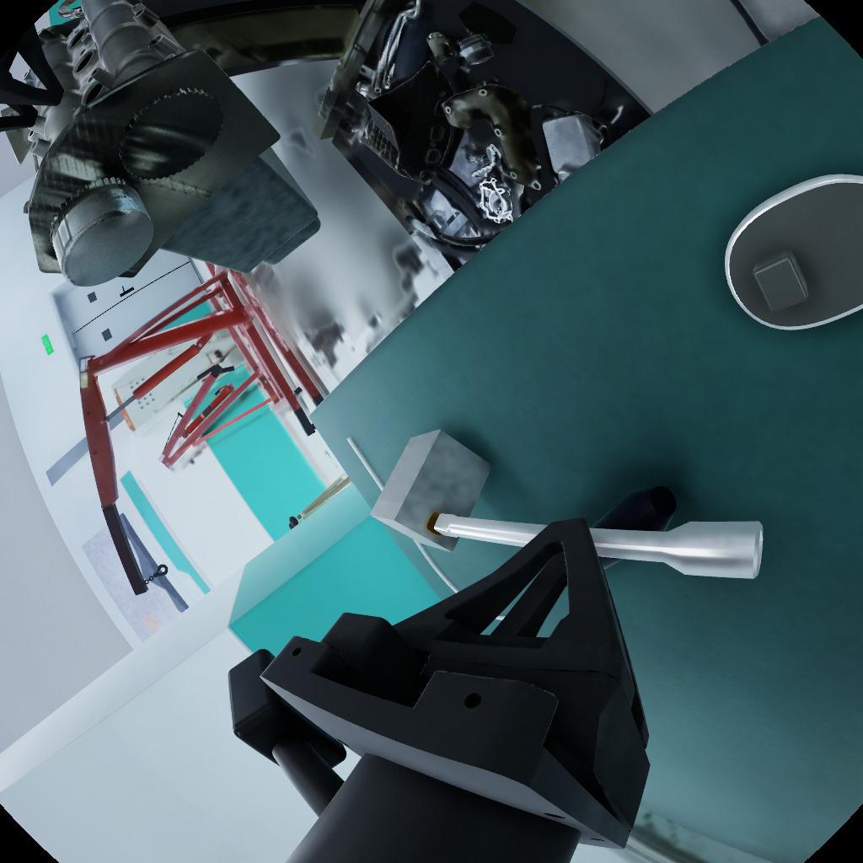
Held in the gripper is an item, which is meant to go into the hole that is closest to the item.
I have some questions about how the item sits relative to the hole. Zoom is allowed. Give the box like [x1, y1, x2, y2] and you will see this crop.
[400, 470, 500, 570]
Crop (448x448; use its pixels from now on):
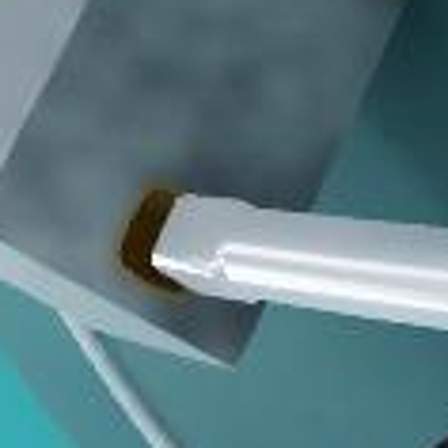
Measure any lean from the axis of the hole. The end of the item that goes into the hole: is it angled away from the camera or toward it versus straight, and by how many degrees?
Toward the camera, 10°
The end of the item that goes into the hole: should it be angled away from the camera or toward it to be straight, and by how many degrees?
Away from the camera, 10°
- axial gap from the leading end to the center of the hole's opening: 3.2 mm
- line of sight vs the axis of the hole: 27°
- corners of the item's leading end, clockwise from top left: (175, 189), (229, 224), (198, 296), (142, 262)
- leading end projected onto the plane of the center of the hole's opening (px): (174, 241)
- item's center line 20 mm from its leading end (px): (301, 259)
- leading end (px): (187, 243)
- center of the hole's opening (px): (168, 241)
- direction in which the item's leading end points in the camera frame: [-0.59, 0.10, 0.80]
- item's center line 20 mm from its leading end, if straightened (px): (274, 257)
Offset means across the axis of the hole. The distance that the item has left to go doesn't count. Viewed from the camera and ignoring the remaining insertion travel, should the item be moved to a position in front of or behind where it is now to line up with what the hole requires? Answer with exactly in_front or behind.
in_front
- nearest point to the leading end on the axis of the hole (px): (181, 243)
